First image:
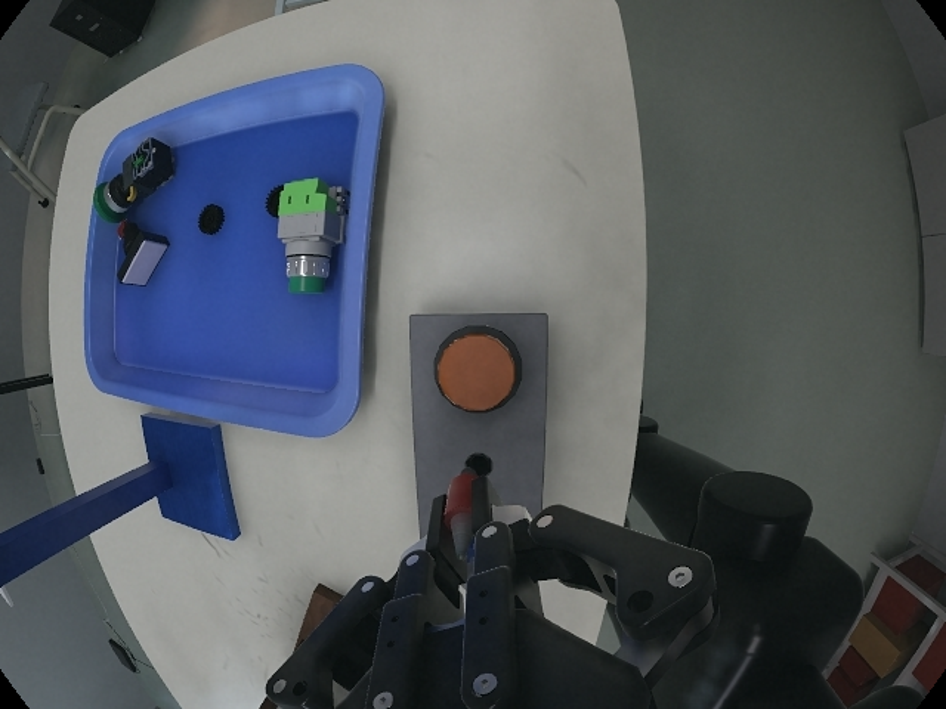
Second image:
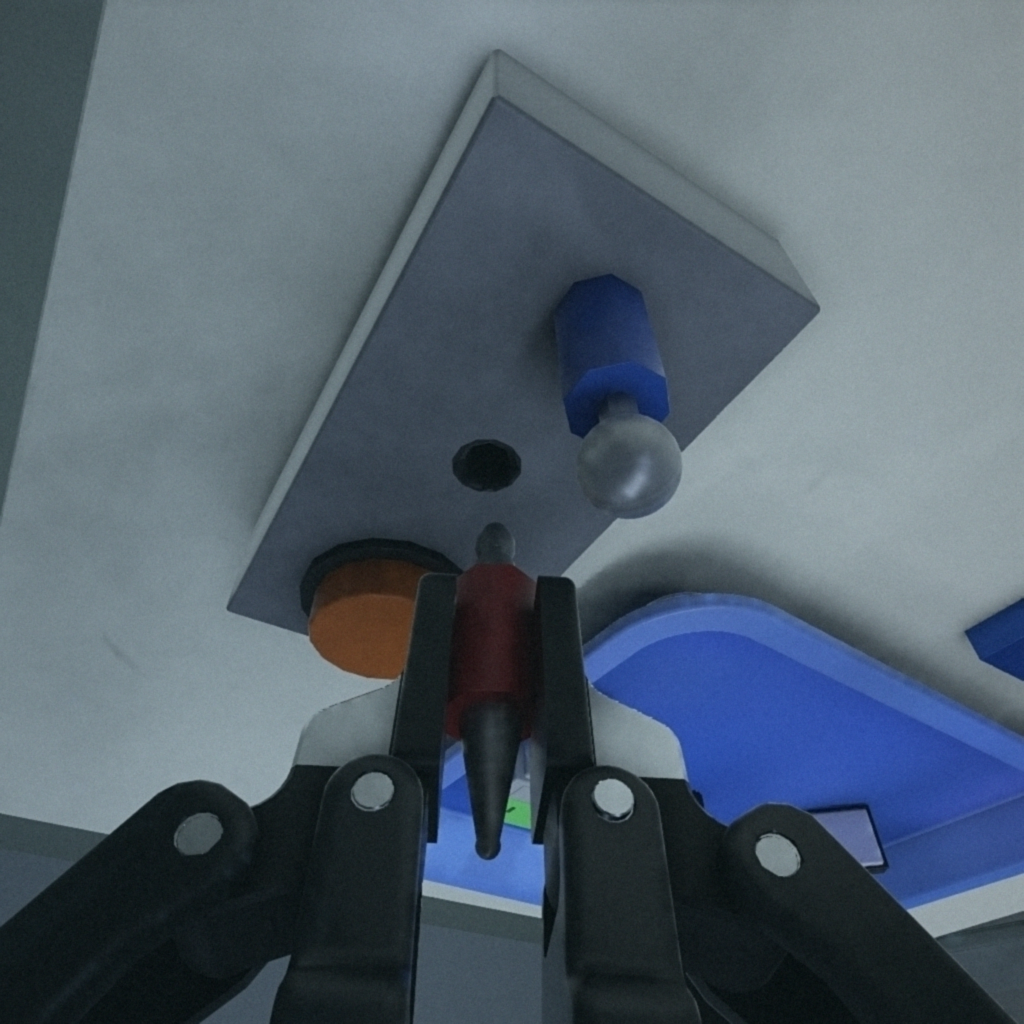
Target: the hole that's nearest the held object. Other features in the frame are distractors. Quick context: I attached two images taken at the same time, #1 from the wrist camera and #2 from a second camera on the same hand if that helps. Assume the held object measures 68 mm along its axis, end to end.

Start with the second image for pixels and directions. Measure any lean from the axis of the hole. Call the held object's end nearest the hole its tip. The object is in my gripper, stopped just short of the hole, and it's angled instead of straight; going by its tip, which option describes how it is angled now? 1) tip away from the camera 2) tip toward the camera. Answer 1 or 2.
1
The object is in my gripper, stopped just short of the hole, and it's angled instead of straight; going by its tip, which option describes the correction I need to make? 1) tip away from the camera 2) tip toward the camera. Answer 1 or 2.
2
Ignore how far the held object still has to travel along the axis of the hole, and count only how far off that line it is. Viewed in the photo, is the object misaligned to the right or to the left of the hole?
Right
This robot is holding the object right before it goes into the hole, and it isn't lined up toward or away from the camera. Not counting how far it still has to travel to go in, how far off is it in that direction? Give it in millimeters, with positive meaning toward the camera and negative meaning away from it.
-5 mm
